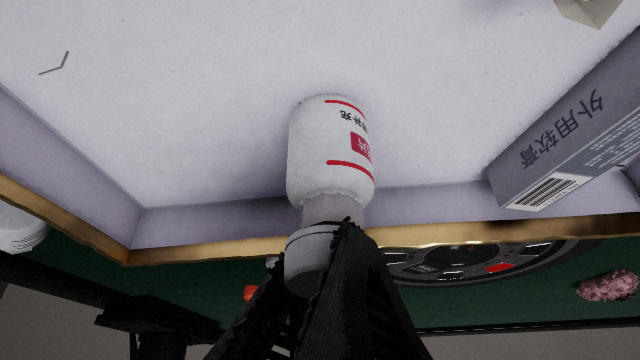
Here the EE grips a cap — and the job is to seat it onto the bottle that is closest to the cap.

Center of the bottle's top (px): x=331, y=235
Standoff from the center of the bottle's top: 3 mm
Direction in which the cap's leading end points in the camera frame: [-0.02, -0.77, 0.64]

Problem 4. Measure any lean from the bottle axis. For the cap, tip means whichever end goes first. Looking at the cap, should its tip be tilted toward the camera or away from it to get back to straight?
toward
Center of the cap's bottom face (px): x=325, y=245
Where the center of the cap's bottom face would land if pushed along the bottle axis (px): x=325, y=237

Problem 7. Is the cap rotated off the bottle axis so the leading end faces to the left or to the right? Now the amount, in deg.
1 degree left

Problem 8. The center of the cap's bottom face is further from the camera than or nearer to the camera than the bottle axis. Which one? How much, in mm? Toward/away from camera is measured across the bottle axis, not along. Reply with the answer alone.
2 mm further
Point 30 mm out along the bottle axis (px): x=335, y=322

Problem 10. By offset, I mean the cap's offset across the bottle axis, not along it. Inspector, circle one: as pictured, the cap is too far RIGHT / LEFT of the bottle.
Left

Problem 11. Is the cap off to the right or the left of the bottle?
It's off to the left.
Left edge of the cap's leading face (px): x=284, y=247
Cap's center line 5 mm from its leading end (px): x=325, y=258
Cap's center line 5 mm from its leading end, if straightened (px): x=325, y=258
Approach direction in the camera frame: [-0.01, -0.83, 0.56]
